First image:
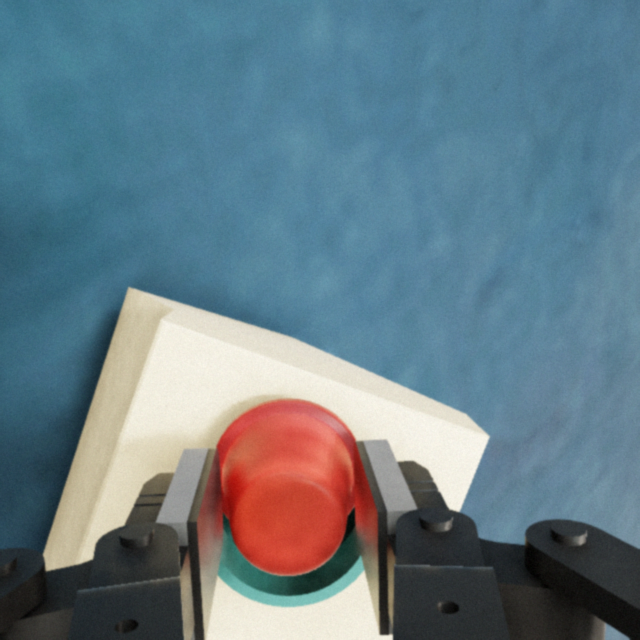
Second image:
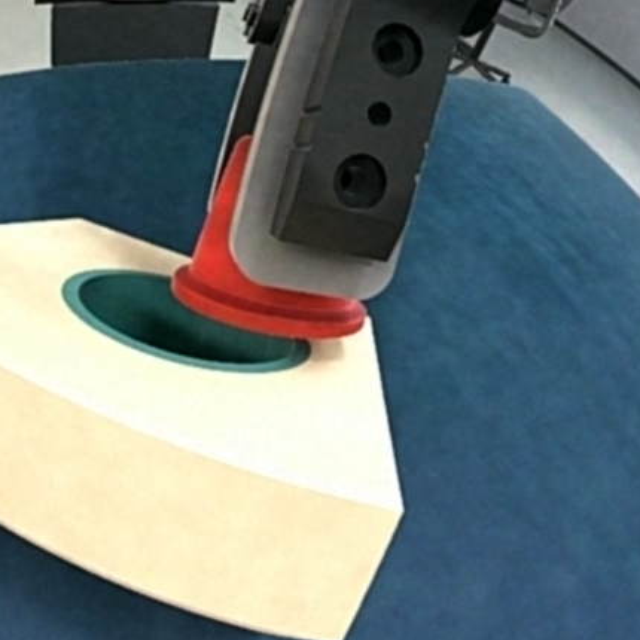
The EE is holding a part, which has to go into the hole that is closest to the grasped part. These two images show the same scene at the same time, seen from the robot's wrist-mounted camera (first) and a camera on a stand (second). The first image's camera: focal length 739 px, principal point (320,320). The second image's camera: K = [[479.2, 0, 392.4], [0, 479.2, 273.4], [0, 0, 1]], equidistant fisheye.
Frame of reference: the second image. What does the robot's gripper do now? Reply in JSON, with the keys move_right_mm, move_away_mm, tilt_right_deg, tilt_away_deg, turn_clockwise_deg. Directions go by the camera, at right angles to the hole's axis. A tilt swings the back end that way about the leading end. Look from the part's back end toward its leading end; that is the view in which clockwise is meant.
{"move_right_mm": -12.7, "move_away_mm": -2.8, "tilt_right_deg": 5, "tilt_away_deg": 1, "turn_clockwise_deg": 0}
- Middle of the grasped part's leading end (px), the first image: (287,470)
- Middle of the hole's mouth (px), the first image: (290,518)
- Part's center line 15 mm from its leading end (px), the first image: (288,499)
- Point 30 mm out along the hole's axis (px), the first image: (292,578)
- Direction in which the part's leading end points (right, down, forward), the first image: [-0.05, -0.20, 0.98]
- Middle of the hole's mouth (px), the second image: (188,312)
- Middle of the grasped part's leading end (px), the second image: (268,302)
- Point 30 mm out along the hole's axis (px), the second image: (240,134)
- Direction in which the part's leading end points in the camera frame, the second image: [-0.25, 0.96, 0.14]
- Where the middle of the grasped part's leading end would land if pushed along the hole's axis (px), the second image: (261,328)
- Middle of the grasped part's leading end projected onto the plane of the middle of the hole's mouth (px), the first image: (287,463)
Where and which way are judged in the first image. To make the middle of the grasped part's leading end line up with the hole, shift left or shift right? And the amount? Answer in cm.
0.02 cm right
